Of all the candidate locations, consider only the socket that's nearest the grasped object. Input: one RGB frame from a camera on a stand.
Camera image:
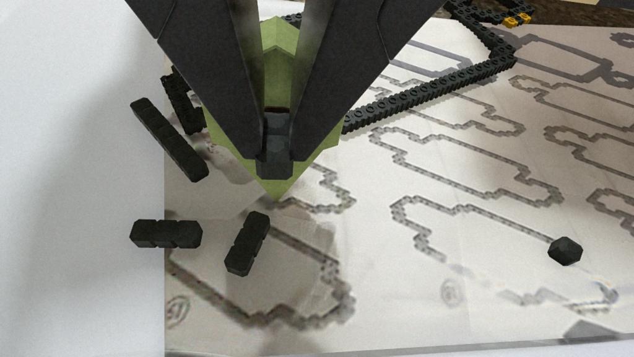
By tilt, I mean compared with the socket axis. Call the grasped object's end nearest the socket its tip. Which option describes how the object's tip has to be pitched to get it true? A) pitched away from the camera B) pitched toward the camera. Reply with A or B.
B
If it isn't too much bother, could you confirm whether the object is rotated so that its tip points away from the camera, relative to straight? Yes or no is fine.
Yes
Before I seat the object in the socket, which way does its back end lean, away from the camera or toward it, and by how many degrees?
Toward the camera, by 2 degrees.
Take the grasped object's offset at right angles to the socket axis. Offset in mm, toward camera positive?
7.4 mm
